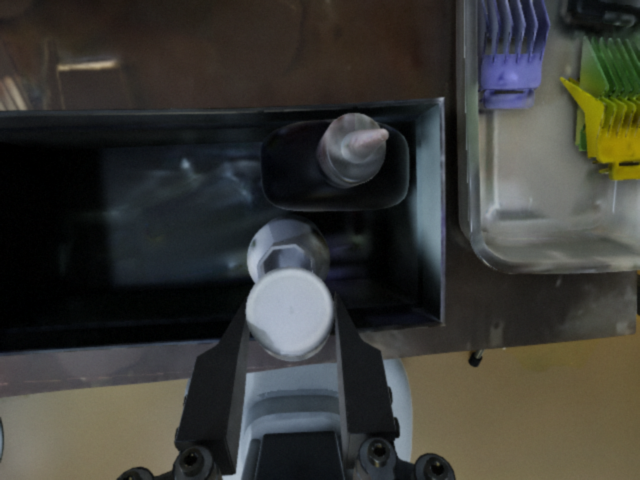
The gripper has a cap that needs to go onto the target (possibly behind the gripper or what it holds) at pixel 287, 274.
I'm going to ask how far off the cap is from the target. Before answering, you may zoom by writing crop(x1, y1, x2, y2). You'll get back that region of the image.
crop(190, 190, 410, 410)
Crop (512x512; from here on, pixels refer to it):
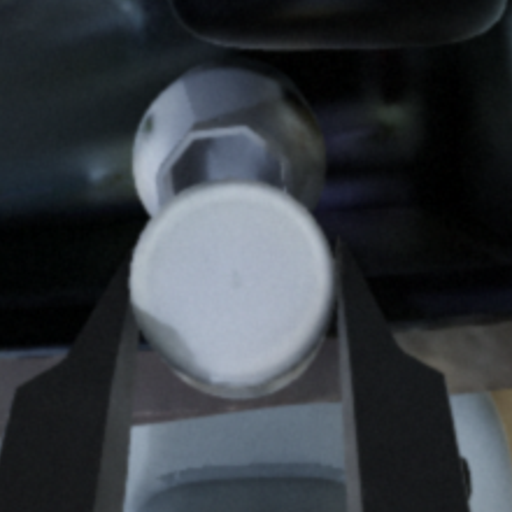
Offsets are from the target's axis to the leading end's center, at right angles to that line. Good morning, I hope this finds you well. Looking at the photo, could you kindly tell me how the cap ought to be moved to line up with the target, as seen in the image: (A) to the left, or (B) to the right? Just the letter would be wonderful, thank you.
A
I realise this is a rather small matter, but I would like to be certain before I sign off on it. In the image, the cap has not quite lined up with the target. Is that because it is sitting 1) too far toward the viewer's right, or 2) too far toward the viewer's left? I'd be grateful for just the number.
1
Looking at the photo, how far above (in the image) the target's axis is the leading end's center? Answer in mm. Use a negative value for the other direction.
-14.6
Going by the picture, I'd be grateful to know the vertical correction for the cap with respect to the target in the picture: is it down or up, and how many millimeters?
Up, 14.6 mm
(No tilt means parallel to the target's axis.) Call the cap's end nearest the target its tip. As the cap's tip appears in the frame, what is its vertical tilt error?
Tip tilted down
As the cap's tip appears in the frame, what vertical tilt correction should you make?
Tip tilted up
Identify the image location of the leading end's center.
(238, 300)
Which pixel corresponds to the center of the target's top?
(226, 195)
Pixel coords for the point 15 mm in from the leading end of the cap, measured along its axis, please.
(236, 284)
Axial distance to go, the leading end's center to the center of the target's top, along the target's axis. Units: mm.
Unclear from nearly end-on: probably 2 to 20 mm. A look from the side would settle it.
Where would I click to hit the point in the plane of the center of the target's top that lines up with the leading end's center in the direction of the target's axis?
(239, 270)
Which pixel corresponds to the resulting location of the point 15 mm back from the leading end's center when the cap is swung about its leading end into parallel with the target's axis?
(236, 331)
